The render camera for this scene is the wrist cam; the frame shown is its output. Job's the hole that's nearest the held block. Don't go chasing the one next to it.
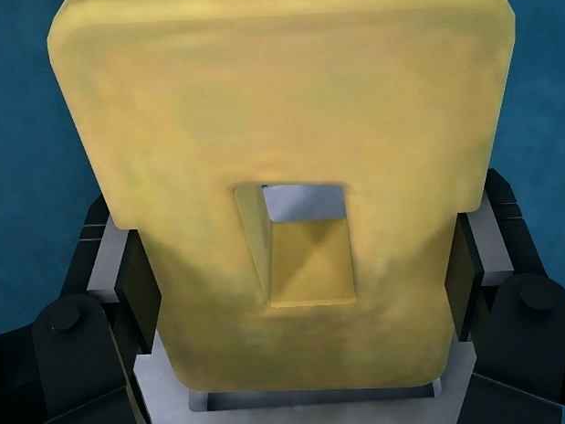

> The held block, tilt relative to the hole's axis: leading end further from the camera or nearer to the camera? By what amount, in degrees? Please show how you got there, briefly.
If it were straight, the held block would be seen about 23° from end-on
It's seen about 32° from end-on
Its tail end leans 32 - 23 = 9° further from the camera, so its leading end points nearer to the camera
So: 9° nearer
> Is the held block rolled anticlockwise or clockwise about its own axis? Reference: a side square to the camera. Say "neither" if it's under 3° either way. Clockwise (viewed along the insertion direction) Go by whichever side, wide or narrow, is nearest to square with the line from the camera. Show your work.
Across its leading end, its midline runs from (200, 349) to (414, 344)
Square to the camera, that would run from (200, 350) to (413, 342)
So it's rolled about 1° clockwise
So: neither
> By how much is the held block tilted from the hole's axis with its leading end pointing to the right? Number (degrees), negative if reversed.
-8
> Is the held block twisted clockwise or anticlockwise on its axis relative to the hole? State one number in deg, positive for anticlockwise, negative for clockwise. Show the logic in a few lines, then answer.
Across its leading end, its midline runs from (200, 349) to (414, 344)
Matched to the hole, that would run from (200, 349) to (414, 343)
So it's rolled about 0°
So: 0
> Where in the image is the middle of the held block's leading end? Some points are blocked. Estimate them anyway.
(306, 346)
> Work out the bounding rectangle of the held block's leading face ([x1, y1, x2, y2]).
[195, 302, 422, 395]
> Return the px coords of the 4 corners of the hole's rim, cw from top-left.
(194, 316), (425, 297), (443, 396), (187, 412)
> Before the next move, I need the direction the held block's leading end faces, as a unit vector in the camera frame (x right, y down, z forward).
[0.05, 0.71, 0.70]
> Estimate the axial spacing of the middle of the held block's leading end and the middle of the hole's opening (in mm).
5.6
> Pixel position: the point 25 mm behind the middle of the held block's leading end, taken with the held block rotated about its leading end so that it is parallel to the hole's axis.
(295, 309)
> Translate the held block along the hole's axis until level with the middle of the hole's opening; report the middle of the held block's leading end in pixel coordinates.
(308, 353)
